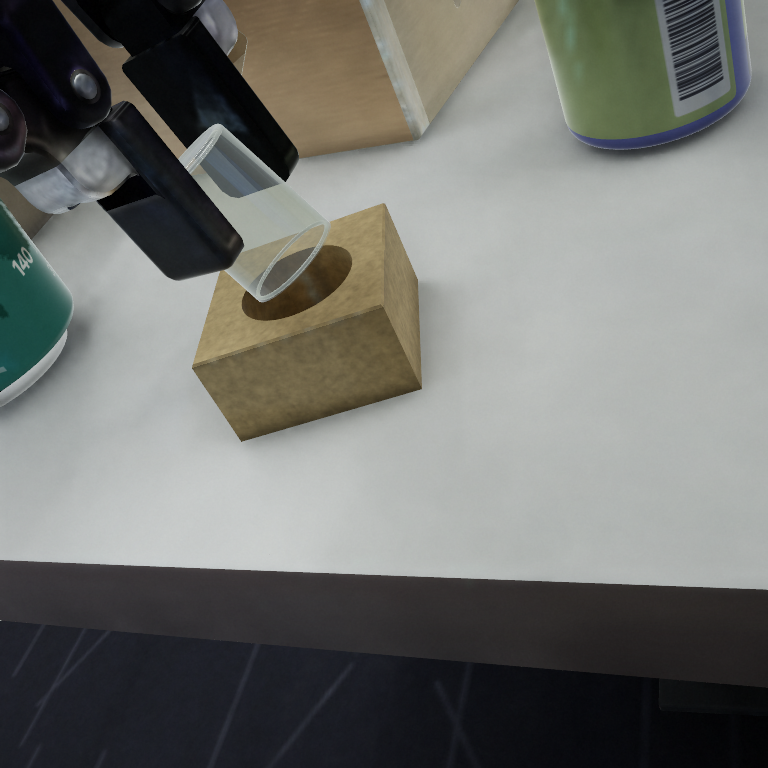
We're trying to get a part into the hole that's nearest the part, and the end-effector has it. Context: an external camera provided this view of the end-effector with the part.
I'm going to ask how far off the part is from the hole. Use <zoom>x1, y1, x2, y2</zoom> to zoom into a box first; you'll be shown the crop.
<zoom>120, 50, 400, 330</zoom>
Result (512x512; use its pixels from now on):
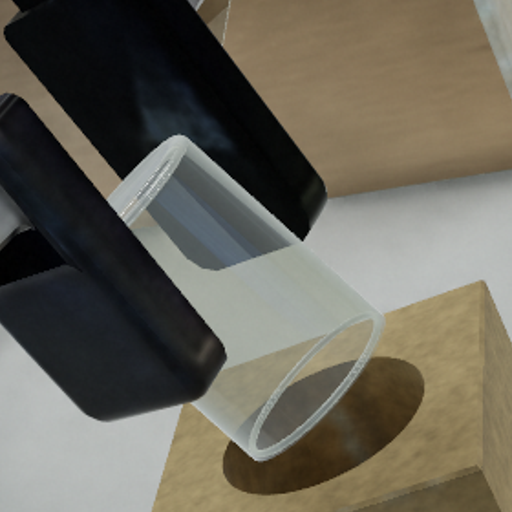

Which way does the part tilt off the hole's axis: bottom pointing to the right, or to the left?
right

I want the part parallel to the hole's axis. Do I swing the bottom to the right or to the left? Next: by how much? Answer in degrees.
20° left

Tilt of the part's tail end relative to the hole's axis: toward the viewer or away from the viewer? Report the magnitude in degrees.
10° away

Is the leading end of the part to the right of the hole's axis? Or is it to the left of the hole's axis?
right

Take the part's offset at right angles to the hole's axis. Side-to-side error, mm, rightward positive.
1.6 mm

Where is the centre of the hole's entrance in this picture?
(322, 423)

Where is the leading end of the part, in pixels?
(317, 386)

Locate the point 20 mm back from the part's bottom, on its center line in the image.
(194, 276)

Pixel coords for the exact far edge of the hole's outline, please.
(299, 380)

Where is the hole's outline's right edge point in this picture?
(420, 371)

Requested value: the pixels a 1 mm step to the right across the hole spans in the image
7.9

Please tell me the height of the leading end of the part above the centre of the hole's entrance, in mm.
5.0

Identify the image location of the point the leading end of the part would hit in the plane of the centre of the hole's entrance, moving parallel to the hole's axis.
(334, 418)
